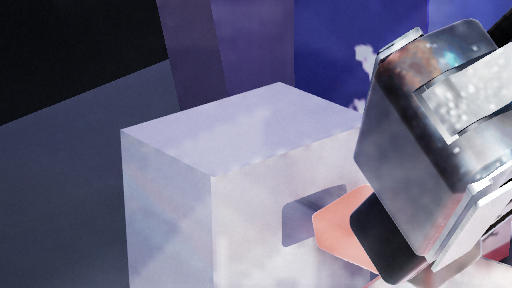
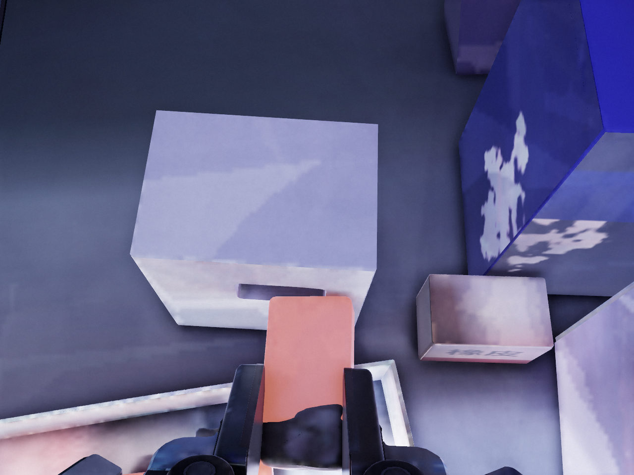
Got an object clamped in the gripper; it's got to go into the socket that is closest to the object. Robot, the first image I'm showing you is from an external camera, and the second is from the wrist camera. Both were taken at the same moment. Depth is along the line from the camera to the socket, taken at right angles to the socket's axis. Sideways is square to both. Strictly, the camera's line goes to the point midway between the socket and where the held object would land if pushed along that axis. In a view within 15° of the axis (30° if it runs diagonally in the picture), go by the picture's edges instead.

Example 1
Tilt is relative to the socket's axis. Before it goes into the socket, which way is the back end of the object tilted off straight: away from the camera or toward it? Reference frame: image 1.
The back end is tilted 2° toward the camera.

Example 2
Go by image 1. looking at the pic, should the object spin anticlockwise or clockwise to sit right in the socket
clockwise

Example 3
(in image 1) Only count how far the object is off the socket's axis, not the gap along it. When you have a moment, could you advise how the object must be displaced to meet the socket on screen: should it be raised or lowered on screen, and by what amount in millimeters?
Lowered, 4 mm

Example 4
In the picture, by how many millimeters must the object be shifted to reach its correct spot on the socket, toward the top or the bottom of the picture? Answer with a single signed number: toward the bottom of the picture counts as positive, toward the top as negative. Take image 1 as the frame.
+4 mm

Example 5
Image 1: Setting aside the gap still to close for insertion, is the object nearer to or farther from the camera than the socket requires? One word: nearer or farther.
farther

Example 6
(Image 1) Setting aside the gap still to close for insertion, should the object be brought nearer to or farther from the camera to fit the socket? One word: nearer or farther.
nearer

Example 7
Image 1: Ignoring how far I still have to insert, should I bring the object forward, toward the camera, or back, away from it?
I should bring it forward.

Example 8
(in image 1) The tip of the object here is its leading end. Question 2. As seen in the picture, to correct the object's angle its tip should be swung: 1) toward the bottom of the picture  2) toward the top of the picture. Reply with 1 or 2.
2
